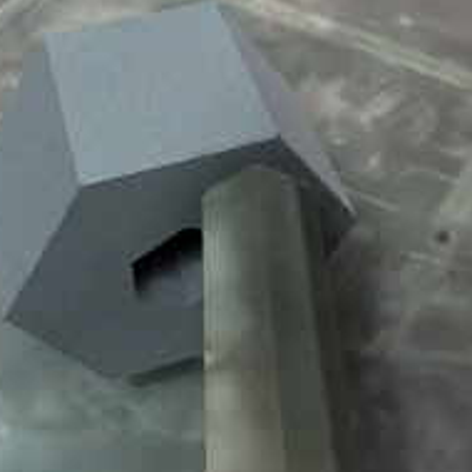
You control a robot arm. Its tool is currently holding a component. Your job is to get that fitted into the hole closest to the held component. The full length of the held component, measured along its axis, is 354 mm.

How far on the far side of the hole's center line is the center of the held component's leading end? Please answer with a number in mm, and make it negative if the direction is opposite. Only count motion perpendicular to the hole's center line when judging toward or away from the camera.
-13.5
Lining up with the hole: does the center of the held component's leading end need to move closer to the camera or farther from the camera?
farther
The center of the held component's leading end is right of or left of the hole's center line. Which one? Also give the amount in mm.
right, 15.5 mm
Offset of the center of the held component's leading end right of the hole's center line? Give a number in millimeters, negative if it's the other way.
15.5
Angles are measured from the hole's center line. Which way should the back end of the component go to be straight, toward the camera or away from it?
Away from the camera, by 11.0°.
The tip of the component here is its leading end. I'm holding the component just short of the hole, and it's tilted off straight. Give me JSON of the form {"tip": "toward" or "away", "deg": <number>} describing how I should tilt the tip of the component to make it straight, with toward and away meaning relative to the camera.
{"tip": "toward", "deg": 11.0}
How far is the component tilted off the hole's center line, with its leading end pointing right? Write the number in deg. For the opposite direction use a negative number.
13.0
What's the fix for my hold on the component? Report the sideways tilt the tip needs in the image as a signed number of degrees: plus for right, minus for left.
-13.0°
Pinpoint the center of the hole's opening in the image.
[188, 268]
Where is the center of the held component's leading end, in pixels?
[257, 206]
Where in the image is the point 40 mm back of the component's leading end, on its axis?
[275, 410]
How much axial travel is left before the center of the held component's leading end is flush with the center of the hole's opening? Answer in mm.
3.2 mm
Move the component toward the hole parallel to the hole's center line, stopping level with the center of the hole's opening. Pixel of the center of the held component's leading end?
[252, 193]
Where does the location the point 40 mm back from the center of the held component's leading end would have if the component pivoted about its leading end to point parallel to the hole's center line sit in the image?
[346, 420]
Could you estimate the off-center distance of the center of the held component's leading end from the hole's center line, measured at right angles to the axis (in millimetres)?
20.6 mm
